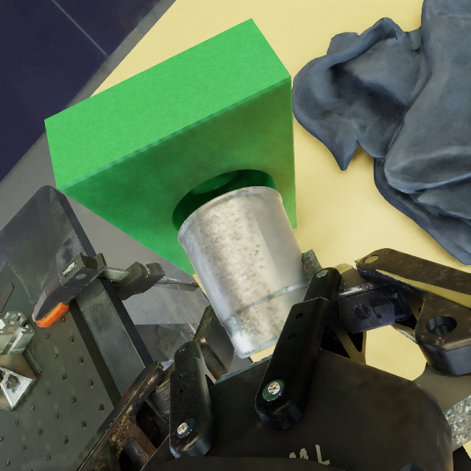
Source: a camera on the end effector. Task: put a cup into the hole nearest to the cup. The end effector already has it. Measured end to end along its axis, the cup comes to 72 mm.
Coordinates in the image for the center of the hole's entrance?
(225, 207)

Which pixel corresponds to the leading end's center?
(230, 221)

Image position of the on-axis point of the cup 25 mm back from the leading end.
(247, 258)

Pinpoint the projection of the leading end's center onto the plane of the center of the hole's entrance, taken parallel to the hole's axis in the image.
(223, 204)

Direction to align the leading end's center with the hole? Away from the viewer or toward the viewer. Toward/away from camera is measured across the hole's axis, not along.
Away

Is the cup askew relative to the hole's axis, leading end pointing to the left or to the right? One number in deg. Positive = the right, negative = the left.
-0.7
